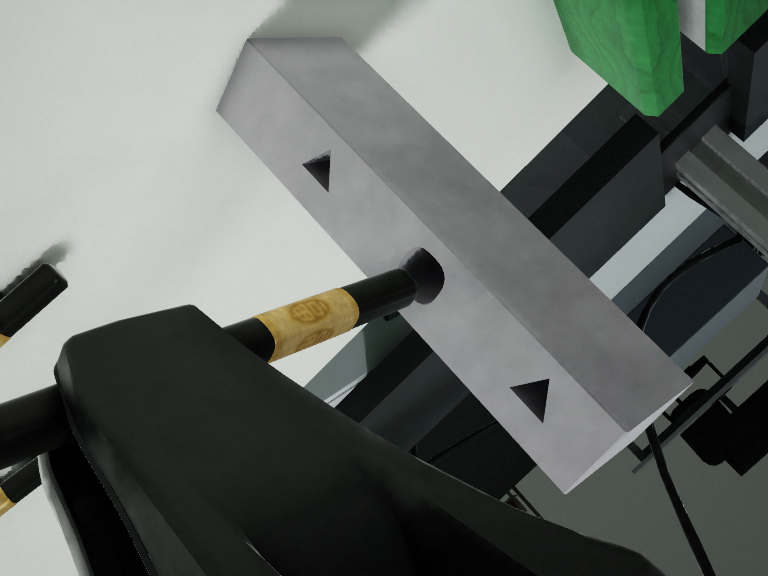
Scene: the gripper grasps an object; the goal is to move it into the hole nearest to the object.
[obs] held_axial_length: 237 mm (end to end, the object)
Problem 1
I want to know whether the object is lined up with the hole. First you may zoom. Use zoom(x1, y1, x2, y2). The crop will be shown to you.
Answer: zoom(310, 180, 520, 390)
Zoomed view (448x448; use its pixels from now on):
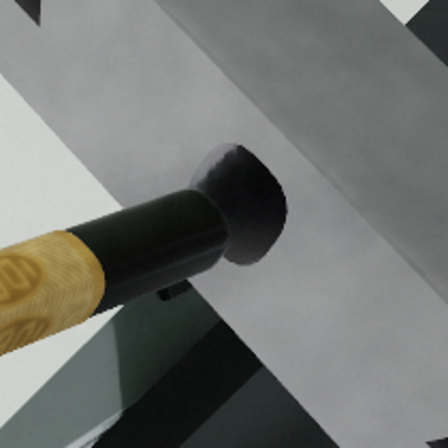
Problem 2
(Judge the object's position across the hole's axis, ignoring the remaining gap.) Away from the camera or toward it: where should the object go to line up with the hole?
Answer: Away from it
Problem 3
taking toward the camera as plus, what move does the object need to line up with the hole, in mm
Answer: -2.6 mm
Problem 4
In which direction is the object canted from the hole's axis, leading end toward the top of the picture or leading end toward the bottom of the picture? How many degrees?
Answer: up, 1°
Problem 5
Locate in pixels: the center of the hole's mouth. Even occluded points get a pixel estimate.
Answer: (235,204)
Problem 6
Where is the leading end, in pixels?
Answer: (200,227)
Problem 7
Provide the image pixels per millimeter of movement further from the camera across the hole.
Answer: 8.7
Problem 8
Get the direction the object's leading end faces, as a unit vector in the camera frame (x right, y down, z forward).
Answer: [0.62, -0.22, 0.75]
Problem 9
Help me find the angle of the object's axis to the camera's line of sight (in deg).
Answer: 40°
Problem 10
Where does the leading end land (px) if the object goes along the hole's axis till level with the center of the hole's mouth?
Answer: (260,206)
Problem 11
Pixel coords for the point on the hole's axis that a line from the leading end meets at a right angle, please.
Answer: (175,225)
